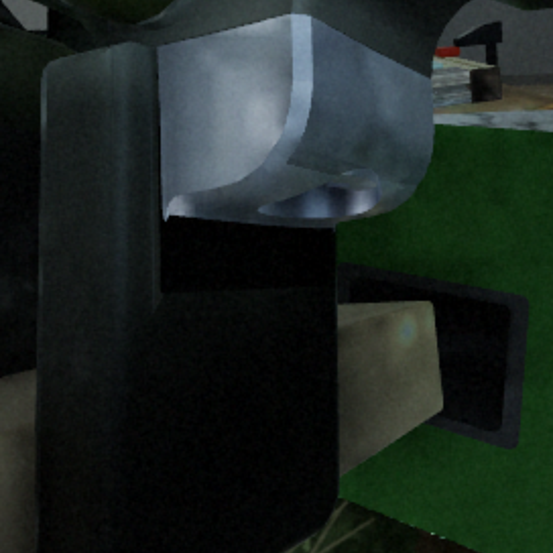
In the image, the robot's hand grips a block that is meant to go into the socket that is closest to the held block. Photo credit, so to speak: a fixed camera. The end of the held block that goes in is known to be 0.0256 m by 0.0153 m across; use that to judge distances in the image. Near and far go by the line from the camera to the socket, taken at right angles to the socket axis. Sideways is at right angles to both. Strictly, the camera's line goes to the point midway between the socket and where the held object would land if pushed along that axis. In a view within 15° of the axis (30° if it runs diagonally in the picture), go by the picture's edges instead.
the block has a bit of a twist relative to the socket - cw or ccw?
ccw
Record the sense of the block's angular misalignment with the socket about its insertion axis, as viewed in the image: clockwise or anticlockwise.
anticlockwise
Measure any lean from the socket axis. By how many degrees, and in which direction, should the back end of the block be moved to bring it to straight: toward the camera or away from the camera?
4°, away from the camera
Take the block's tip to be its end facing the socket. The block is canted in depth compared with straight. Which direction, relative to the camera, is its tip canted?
Away from the camera
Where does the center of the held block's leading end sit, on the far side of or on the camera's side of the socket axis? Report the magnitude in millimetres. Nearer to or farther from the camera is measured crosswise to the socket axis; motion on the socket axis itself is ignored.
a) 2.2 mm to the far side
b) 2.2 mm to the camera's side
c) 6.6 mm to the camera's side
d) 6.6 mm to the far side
a
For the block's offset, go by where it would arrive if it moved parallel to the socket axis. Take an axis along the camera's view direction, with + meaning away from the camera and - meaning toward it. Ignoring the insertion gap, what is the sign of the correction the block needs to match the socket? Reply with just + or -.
-
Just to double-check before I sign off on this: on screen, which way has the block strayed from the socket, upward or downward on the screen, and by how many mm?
Upward, 2.6 mm
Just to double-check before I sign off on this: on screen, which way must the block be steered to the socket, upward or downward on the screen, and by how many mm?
Downward, 2.6 mm
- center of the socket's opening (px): [421, 350]
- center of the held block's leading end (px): [364, 355]
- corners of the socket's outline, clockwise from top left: [350, 274], [512, 306], [500, 434], [343, 388]
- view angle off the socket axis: 37°
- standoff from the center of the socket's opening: 10.0 mm
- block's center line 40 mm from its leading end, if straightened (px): [58, 475]
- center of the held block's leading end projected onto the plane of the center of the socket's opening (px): [405, 339]
